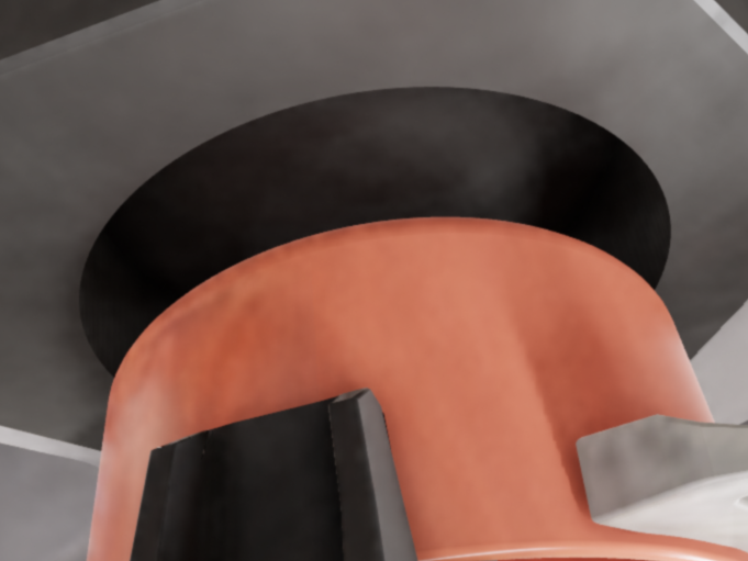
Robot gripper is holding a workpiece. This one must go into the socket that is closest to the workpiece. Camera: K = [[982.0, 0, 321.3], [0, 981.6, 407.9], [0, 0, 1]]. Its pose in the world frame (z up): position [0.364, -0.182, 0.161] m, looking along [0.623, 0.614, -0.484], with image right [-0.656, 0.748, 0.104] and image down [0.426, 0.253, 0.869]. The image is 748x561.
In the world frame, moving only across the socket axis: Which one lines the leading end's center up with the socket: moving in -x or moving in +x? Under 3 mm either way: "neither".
-x
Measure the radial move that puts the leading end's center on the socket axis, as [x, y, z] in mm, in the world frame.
[-3.8, -4.4, 0.0]
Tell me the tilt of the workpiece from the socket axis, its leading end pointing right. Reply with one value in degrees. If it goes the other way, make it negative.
1
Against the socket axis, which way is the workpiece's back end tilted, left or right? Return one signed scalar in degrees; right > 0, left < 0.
-1
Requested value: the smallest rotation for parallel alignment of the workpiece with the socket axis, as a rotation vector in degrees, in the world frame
[-1, -1, 0]
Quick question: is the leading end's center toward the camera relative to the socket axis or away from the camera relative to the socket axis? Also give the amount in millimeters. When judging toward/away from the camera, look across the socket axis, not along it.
5.8 mm away
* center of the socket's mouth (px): (375, 310)
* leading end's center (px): (387, 380)
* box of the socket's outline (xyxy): [79, 89, 670, 443]
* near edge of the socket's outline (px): (341, 94)
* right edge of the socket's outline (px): (666, 261)
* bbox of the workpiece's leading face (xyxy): [124, 207, 653, 489]
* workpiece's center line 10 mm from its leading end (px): (395, 441)
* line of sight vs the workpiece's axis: 60°
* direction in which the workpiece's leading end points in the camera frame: [-0.09, -0.87, 0.48]
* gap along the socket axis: 8.6 mm
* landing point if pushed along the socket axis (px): (379, 331)
